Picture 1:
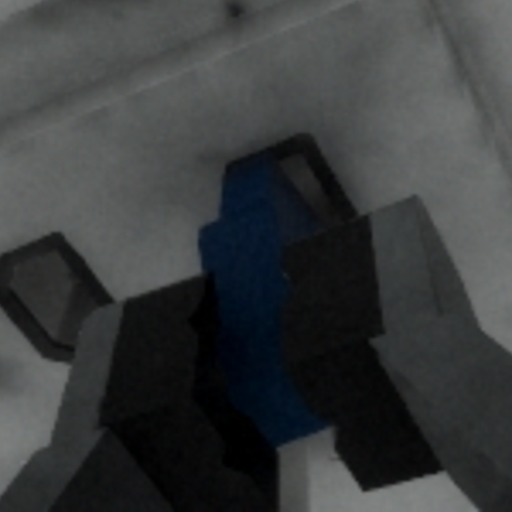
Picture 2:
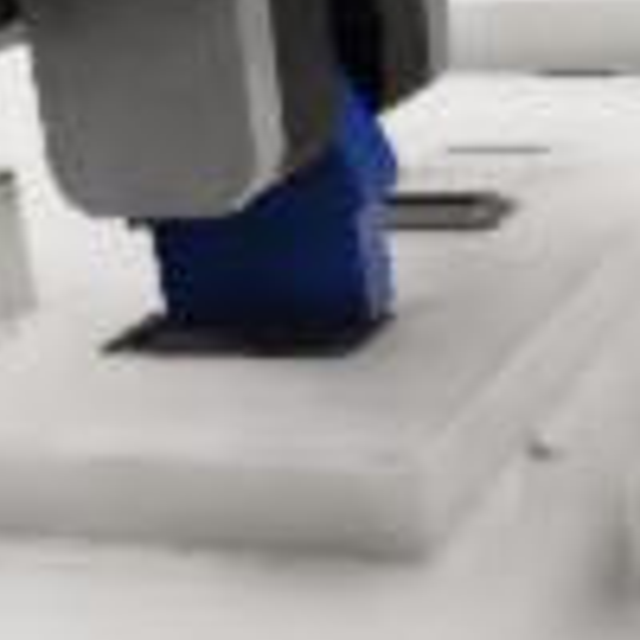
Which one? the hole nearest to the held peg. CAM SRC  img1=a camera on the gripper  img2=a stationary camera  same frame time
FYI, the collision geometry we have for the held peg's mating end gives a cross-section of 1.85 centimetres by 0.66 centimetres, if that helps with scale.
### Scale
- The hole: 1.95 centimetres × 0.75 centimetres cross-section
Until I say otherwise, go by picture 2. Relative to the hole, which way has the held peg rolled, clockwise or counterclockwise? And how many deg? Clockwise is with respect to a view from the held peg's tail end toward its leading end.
counterclockwise, 4 degrees
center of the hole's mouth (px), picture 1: (307, 219)
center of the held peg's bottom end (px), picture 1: (284, 213)
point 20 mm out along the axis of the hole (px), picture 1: (309, 352)
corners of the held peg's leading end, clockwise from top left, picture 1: (222, 172), (269, 150), (344, 251), (299, 270)
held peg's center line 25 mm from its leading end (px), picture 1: (286, 393)
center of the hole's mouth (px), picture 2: (244, 331)
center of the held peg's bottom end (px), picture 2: (281, 315)
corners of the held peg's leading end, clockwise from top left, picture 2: (168, 334), (199, 308), (395, 297), (370, 324)
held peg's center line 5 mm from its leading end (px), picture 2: (271, 259)
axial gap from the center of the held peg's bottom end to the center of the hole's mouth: 0.8 mm
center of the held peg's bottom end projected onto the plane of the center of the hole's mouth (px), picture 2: (282, 324)
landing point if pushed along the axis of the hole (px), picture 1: (284, 208)
